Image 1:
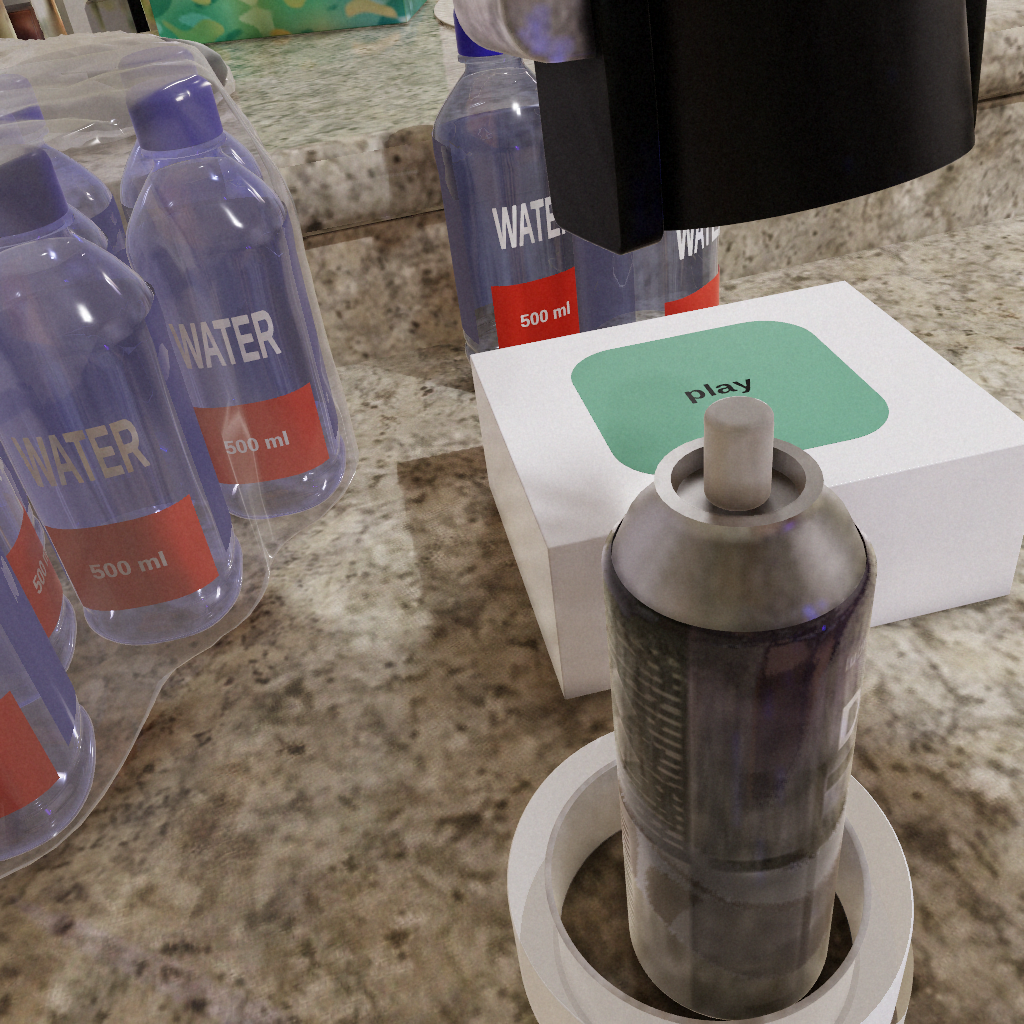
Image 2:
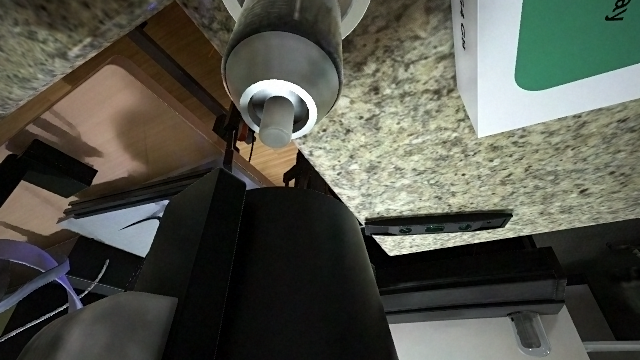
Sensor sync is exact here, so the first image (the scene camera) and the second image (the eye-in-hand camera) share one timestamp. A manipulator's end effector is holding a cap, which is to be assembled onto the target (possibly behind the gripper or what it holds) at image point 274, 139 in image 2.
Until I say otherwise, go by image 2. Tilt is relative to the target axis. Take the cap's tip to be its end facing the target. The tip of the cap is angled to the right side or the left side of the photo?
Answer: It is angled to the left side.

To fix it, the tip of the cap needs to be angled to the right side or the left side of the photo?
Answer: It needs to be angled to the right side.

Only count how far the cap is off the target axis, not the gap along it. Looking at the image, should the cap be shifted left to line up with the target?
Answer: Yes

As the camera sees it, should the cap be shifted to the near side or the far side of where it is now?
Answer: the near side

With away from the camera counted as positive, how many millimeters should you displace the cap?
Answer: -5.8 mm

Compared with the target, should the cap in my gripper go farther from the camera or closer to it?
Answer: It should go closer to the camera.

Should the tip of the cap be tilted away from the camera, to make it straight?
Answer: No
